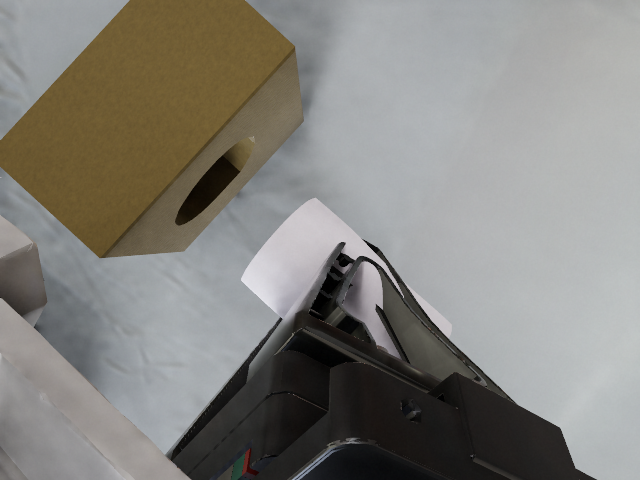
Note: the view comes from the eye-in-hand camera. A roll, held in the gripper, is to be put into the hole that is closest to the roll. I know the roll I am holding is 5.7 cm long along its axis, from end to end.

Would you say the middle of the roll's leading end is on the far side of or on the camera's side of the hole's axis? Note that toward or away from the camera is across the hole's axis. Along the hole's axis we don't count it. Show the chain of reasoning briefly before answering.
Leading end at [279, 240], hole at [215, 182]
Gap along the axis ≈ 27.8 mm
Pushed straight in, it lands at [214, 180]
Its miss has a component of 2.1 px towards the camera
Scale that way ≈ 0.66 px/mm
Offset = 2.1 / 0.66 = 3.2 mm
Final answer: camera's side
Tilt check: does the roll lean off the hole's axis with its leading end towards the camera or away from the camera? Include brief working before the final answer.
If it were straight, the roll would be seen about 87° from end-on
It's seen about 82° from end-on
Its tail end leans 87 - 82 = 5° towards the camera, so its leading end points away from the camera
Final answer: away
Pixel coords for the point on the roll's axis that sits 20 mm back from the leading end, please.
[325, 282]
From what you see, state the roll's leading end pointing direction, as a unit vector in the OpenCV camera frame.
[-0.74, -0.67, 0.08]
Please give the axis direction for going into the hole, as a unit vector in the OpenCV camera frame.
[-0.74, -0.68, 0.00]
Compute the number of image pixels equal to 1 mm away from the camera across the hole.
0.6
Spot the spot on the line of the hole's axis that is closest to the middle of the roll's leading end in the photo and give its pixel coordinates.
[279, 240]
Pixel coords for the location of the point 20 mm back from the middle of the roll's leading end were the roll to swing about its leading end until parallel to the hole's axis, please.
[325, 282]
